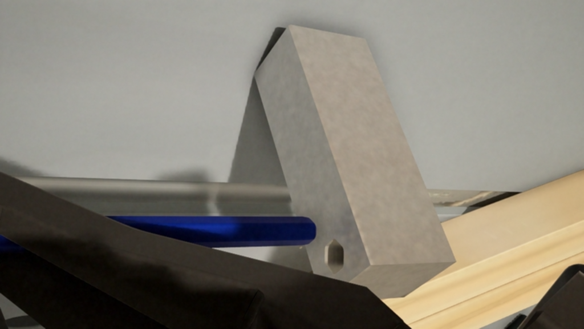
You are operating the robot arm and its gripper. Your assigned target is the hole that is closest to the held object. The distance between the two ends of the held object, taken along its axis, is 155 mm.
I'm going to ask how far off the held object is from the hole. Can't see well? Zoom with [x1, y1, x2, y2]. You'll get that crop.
[220, 140, 400, 320]
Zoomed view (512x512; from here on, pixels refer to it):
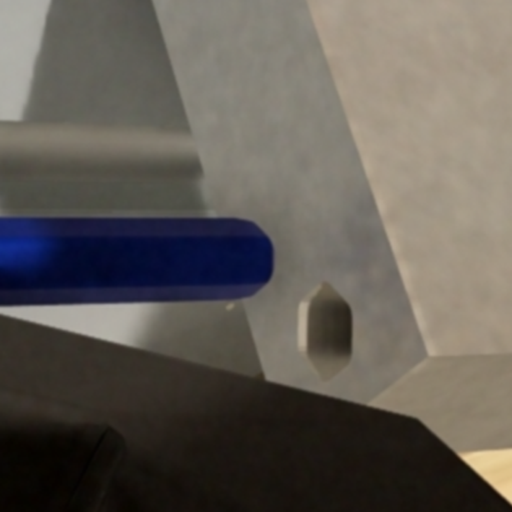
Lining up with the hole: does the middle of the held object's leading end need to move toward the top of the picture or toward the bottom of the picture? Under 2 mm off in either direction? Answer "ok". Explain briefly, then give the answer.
Leading end at (262, 258), hole at (324, 331)
Gap along the axis ≈ 5.0 mm
Pushed straight in, it lands at (312, 258)
Its miss has a component of 73.6 px toward the top of the picture
Scale that way ≈ 12.24 px/mm
Offset = 73.6 / 12.24 = 6.0 mm
Answer: Down
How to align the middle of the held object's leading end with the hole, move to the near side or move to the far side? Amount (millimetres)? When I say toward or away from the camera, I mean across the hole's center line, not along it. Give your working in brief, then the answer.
Leading end at (262, 258), hole at (324, 331)
Gap along the axis ≈ 5.0 mm
Pushed straight in, it lands at (312, 258)
Its miss has a component of 10.8 px to the far side
Scale that way ≈ 7.23 px/mm
Offset = 10.8 / 7.23 = 1.5 mm
Answer: 1.5 mm to the near side
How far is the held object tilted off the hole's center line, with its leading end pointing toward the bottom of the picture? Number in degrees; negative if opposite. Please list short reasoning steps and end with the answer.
Leading end at (262, 258)
10 mm back along its center line: (159, 259)
If it were straight, that would be at (157, 259)
The difference has a component of 0.7 px toward the bottom of the picture
At about 12.79 px/mm, that's 0.7 / 12.79 = 0.1 mm
Its back end leans asin(0.1 / 10) = 1° that way, so its leading end points toward the top of the picture
Answer: -1
